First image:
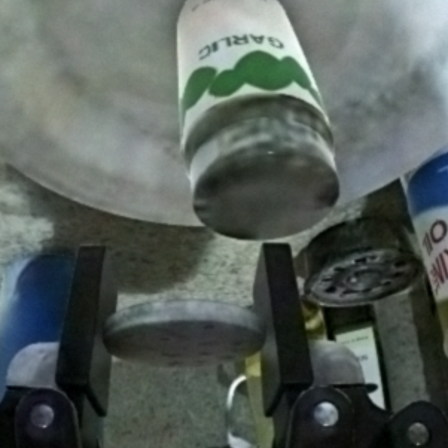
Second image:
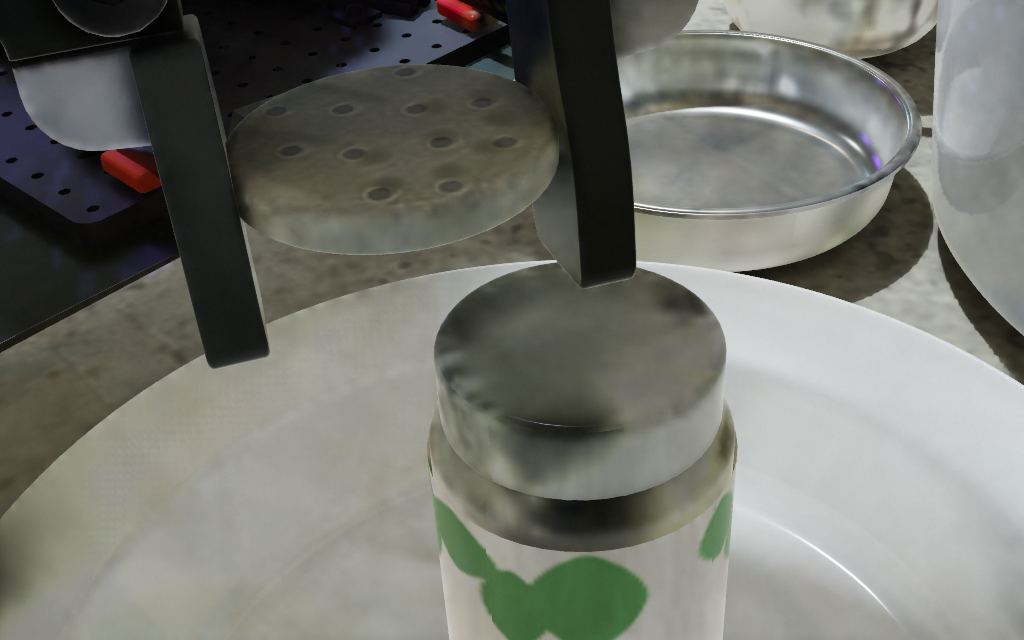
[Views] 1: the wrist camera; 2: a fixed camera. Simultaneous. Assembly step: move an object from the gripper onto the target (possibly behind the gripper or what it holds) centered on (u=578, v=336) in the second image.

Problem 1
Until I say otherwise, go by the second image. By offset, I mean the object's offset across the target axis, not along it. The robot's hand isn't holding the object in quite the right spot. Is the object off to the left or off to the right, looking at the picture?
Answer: It's off to the left.

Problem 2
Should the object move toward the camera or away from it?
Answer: away

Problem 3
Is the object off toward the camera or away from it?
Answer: toward
